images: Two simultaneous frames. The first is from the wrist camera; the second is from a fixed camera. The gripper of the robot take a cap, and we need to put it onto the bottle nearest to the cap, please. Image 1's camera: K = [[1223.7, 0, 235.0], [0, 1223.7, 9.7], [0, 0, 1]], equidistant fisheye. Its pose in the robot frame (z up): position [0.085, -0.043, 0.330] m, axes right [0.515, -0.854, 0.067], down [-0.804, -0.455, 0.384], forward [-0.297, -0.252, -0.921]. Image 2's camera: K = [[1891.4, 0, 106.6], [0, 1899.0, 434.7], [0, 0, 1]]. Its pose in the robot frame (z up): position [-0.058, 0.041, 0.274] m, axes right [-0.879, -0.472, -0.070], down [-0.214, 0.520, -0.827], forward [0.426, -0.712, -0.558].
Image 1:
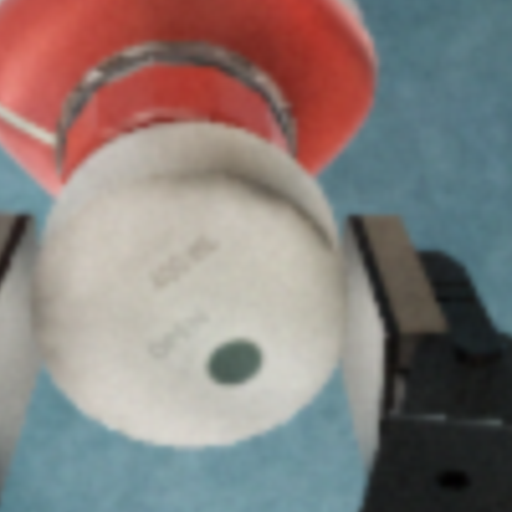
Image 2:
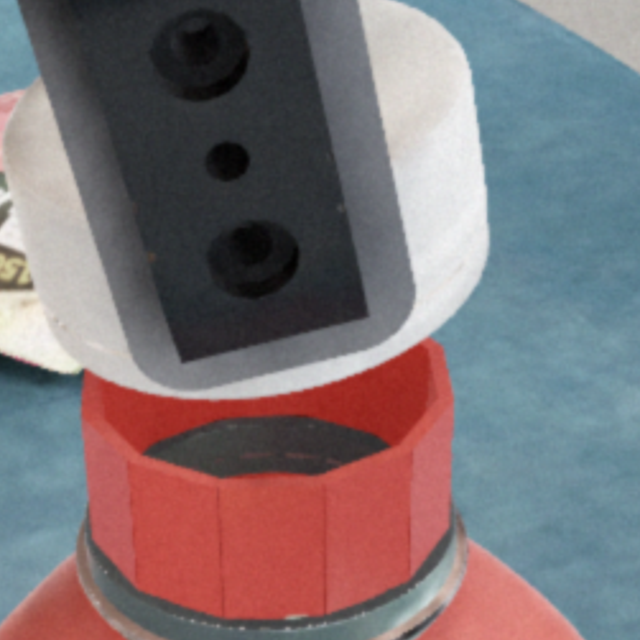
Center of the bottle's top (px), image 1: x=177, y=212
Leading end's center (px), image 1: x=191, y=258
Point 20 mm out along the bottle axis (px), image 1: x=181, y=293
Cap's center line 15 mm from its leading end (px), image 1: x=189, y=311
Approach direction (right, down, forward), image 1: [-0.07, -0.38, 0.92]
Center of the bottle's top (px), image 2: x=264, y=380
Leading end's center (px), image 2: x=261, y=264
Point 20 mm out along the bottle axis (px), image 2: x=258, y=186
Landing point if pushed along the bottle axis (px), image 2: x=264, y=371
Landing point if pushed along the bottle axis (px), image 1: x=188, y=214
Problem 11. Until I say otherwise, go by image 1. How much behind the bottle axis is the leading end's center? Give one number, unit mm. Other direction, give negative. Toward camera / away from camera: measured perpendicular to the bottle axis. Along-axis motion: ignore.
0.3
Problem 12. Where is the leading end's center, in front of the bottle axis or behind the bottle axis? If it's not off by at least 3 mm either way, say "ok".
ok
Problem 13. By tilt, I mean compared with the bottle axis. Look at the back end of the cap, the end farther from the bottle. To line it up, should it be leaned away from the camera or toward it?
Away
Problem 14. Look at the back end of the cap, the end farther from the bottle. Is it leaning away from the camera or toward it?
Toward it
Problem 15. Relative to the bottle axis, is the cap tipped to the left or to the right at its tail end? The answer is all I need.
Left
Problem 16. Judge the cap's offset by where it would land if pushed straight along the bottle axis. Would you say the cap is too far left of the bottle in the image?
No
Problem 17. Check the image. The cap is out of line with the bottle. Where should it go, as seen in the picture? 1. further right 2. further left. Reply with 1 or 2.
2
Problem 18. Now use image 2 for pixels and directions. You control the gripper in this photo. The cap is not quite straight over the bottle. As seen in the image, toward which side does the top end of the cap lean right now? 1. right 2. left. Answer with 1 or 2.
2
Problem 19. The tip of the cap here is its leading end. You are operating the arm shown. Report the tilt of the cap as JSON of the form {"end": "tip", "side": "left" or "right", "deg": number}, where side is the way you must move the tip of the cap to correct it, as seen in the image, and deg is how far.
{"end": "tip", "side": "left", "deg": 7}
